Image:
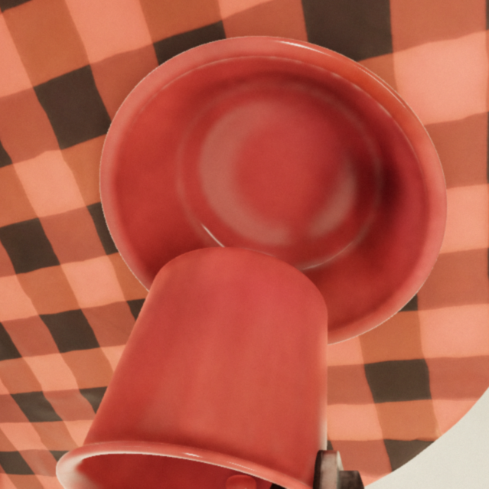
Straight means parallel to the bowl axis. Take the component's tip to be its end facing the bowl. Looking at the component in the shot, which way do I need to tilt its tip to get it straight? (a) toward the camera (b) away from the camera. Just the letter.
b
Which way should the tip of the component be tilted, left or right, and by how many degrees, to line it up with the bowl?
Right, 6 degrees
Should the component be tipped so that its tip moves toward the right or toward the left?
Its tip should move toward the right.
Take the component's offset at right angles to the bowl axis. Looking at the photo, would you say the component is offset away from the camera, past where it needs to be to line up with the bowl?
Yes
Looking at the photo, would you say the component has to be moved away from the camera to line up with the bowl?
No
